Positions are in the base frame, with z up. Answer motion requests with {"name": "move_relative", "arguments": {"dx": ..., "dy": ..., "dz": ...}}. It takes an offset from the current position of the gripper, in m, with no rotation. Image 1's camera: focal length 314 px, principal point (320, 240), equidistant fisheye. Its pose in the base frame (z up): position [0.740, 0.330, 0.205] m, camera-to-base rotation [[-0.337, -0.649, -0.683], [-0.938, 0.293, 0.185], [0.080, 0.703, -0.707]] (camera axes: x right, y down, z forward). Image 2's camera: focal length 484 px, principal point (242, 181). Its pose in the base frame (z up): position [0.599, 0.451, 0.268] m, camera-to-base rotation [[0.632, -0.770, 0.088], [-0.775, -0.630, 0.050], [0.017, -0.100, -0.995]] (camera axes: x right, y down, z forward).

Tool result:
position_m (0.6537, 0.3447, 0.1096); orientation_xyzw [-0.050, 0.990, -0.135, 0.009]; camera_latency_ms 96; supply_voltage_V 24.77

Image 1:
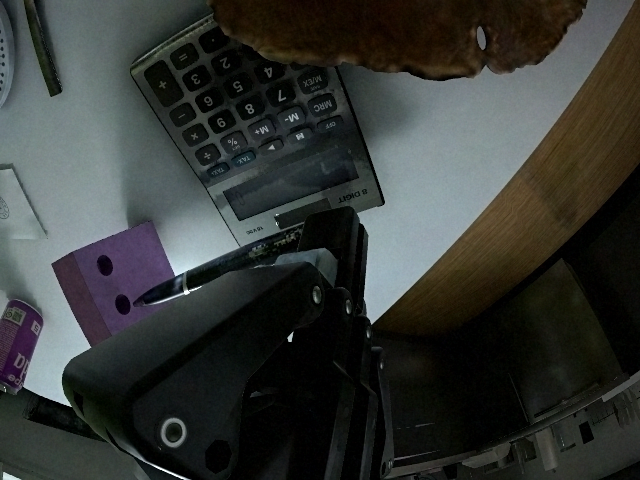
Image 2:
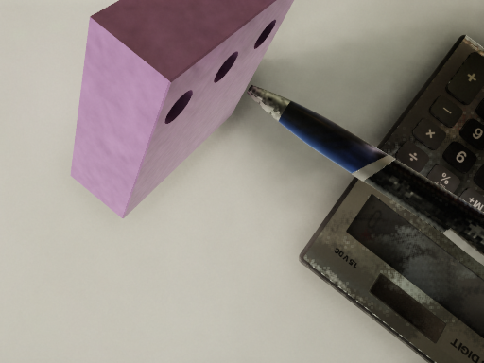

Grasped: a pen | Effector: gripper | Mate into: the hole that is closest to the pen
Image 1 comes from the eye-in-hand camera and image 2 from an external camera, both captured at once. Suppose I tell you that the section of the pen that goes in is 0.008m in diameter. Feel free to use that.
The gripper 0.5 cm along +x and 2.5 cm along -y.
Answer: {"name": "move_relative", "arguments": {"dx": 0.0050, "dy": -0.0250, "dz": 0.0000}}
